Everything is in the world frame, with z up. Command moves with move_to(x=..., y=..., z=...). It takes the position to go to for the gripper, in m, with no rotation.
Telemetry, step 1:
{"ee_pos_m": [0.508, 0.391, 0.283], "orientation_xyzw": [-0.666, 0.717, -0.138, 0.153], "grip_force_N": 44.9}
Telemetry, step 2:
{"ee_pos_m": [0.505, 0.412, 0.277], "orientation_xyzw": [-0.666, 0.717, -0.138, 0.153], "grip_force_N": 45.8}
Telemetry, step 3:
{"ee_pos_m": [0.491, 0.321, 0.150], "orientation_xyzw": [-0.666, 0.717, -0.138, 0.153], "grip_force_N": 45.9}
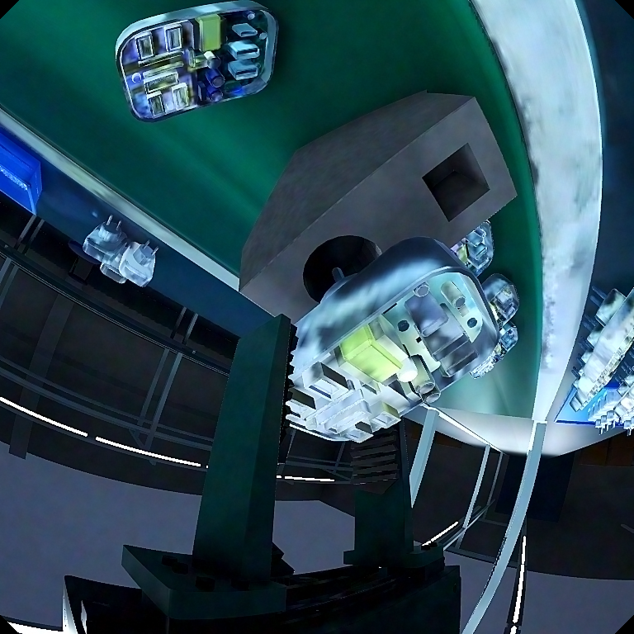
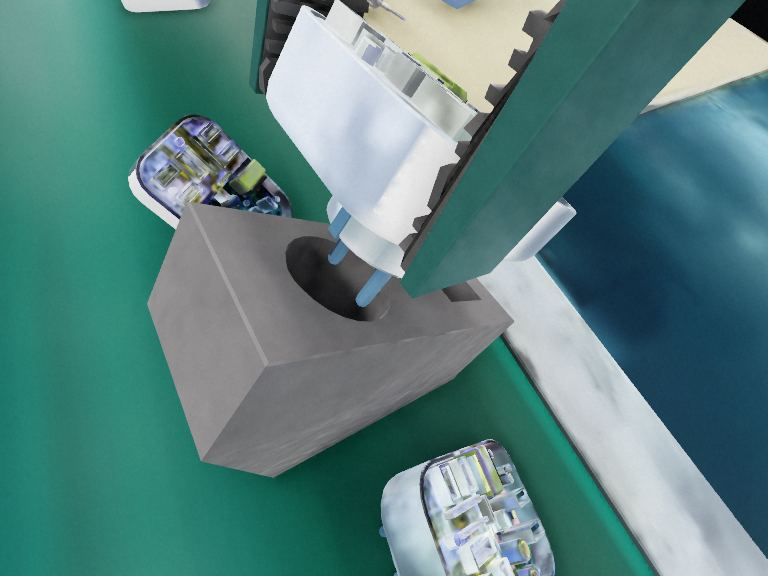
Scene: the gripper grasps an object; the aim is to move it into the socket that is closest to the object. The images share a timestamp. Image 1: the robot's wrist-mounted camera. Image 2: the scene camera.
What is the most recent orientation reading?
[-0.666, 0.717, -0.138, 0.153]

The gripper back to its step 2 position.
move_to(x=0.505, y=0.412, z=0.277)

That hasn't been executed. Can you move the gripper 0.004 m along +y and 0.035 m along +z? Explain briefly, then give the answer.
Now at [0.491, 0.321, 0.150]
Move by [0.000, 0.004, 0.035]
x: 0.491 + 0.000 = 0.491
y: 0.321 + 0.004 = 0.325
z: 0.150 + 0.035 = 0.185
So: move_to(x=0.491, y=0.325, z=0.185)
